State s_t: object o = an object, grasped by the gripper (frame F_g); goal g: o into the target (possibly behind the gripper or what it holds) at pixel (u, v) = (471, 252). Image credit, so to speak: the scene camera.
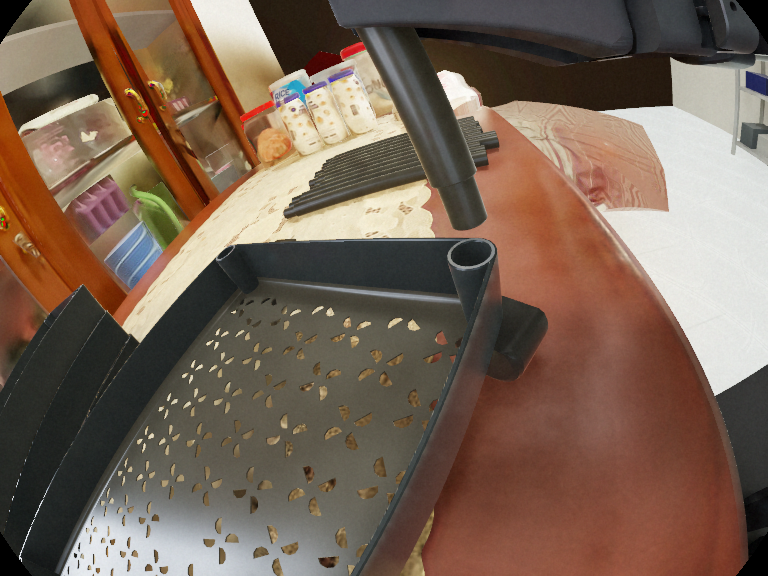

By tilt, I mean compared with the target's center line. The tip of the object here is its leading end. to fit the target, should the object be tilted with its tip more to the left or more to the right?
left
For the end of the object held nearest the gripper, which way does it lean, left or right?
left
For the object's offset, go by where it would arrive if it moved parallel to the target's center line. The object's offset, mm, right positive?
2.1 mm
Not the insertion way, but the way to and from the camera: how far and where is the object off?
8.6 mm too far from the camera
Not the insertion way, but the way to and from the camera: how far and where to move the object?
8.6 mm closer to the camera
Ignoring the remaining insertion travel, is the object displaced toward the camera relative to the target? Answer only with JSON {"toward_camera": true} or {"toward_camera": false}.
{"toward_camera": false}
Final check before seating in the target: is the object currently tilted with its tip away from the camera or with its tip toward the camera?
It is tilted with its tip 10° toward the camera.
